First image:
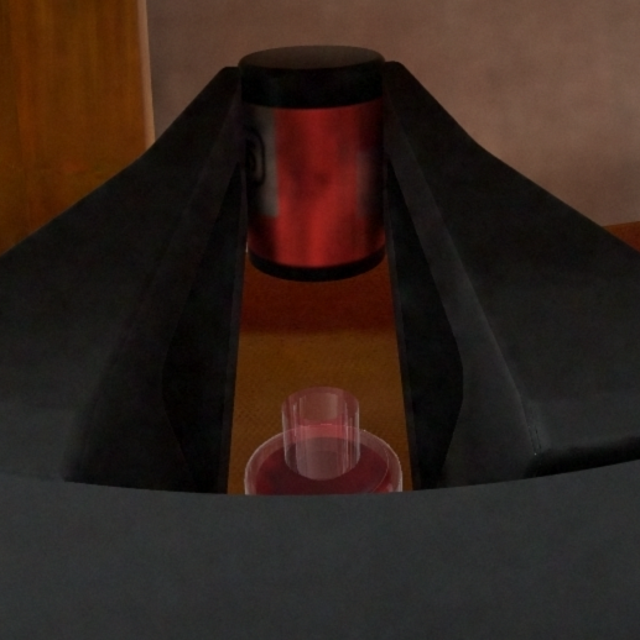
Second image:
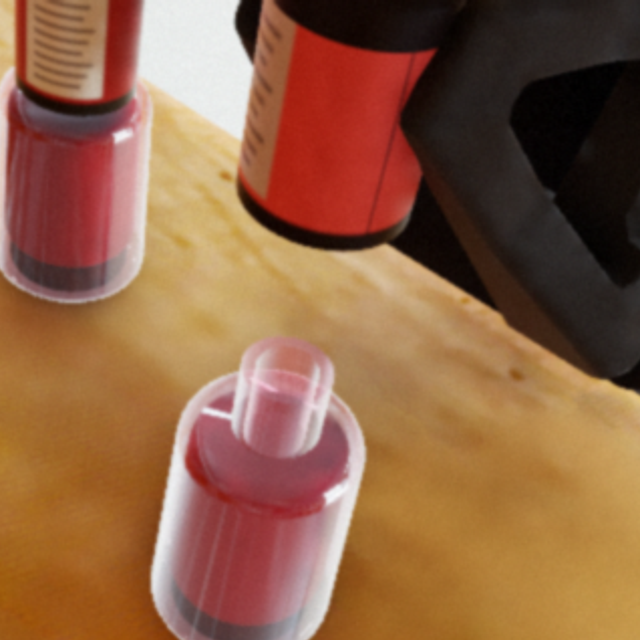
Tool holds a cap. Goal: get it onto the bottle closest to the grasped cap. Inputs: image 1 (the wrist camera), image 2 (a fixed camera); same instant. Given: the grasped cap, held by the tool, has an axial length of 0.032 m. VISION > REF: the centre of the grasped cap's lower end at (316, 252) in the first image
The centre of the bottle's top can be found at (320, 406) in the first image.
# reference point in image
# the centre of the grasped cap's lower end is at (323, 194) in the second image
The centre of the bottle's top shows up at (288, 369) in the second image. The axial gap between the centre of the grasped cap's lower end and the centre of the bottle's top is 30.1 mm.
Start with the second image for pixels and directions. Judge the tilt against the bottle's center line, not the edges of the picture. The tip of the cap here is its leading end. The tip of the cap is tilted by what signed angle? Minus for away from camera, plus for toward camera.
+2°
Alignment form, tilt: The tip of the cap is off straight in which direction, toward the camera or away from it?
The tip is off straight by 2° toward the camera.
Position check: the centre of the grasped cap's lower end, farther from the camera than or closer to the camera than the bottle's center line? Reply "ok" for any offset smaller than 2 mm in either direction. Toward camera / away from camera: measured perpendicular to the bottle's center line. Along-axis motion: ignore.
ok
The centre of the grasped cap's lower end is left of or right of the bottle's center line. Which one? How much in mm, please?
0 mm
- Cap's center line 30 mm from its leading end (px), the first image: (311, 67)
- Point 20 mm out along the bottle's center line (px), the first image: (316, 307)
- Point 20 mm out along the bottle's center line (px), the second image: (312, 260)
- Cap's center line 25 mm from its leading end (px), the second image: (364, 9)
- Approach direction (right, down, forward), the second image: [-0.18, 0.67, 0.72]
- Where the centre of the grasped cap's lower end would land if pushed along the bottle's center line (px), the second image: (286, 366)
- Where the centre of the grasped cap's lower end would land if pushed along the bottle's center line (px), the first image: (323, 406)
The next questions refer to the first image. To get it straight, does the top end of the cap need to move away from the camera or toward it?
Away
